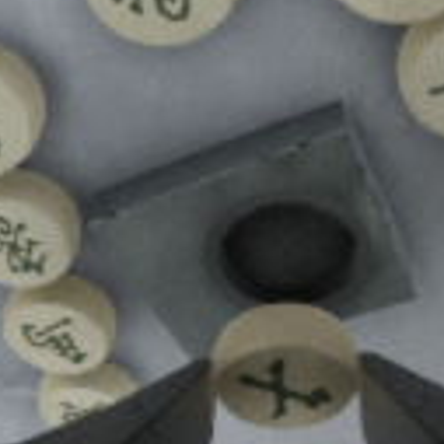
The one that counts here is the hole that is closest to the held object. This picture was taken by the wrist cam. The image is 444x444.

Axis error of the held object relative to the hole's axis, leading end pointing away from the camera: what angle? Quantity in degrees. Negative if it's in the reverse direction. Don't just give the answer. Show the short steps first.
If it were straight, the held object would be seen about 49° from end-on
It's seen about 49° from end-on
Its rear end leans 49 - 49 = 0°
=> 0
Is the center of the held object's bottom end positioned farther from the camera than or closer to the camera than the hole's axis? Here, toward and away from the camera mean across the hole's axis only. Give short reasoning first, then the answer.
Leading end at [285, 348], hole at [288, 258]
Gap along the axis ≈ 28.6 mm
Pushed straight in, it lands at [285, 272]
Its miss has a component of 13.9 px farther from the camera
Scale that way ≈ 2.65 px/mm
Offset = 13.9 / 2.65 = 5.2 mm
=> farther
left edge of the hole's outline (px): [218, 258]
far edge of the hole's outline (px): [288, 307]
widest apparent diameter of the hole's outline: 140 px
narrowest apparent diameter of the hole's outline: 104 px
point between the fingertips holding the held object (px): [289, 367]
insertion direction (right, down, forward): [0.03, -0.69, 0.72]
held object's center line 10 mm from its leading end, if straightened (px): [285, 379]
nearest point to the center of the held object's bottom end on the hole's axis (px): [289, 335]
